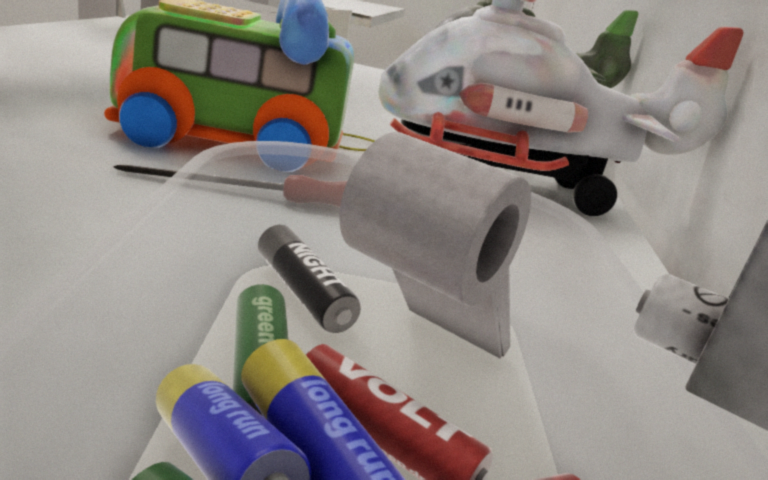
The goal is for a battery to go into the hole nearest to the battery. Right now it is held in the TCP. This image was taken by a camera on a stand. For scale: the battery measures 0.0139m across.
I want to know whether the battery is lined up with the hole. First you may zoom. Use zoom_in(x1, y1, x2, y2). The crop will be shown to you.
zoom_in(368, 30, 768, 430)
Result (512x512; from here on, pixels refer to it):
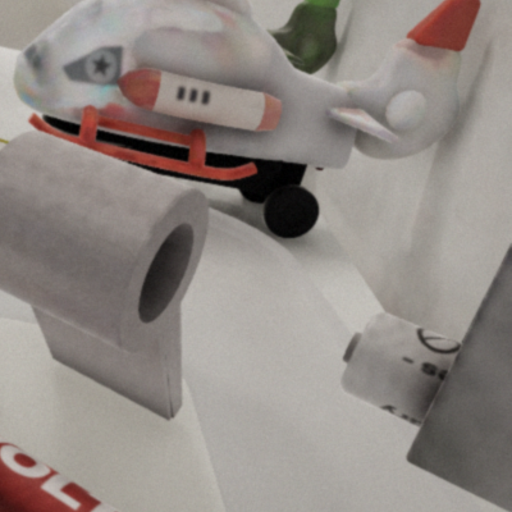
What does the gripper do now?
Move the battery 5.9 mm farther from the camera. Then push it straight in.
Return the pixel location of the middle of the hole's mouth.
x=166, y=273
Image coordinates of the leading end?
x=349, y=346
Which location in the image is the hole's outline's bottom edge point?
x=144, y=323
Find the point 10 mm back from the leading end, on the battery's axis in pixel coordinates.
x=415, y=375
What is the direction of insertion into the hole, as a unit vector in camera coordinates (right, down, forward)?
[-0.79, -0.38, 0.47]
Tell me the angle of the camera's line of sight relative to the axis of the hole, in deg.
71.5 degrees
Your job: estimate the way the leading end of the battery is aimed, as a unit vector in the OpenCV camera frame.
[-0.79, -0.39, 0.47]
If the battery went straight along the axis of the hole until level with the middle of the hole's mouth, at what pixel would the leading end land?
x=159, y=264
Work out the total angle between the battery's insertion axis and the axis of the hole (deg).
0.6 degrees
